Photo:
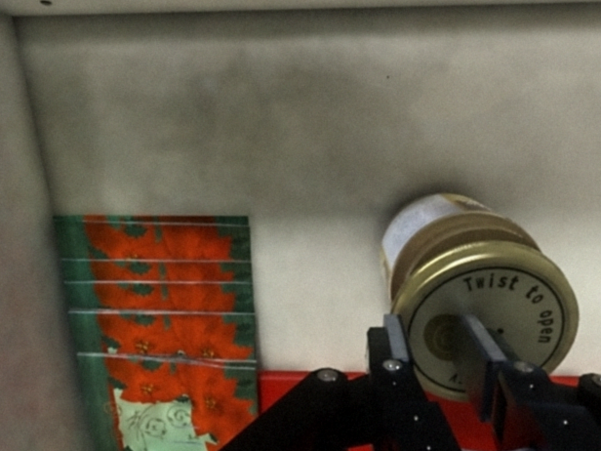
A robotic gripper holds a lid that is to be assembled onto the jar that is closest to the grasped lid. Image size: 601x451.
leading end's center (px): (478, 322)
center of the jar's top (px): (478, 303)
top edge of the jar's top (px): (487, 227)
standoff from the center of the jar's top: 0.0135 m
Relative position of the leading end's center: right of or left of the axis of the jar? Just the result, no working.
left
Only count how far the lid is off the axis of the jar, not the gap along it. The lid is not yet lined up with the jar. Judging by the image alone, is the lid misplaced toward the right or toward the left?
Toward the left
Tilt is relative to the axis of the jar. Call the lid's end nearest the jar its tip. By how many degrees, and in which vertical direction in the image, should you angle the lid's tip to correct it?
9° down
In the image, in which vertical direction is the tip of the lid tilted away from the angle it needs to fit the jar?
Up
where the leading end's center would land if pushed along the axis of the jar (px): (468, 309)
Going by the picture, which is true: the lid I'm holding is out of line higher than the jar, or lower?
lower
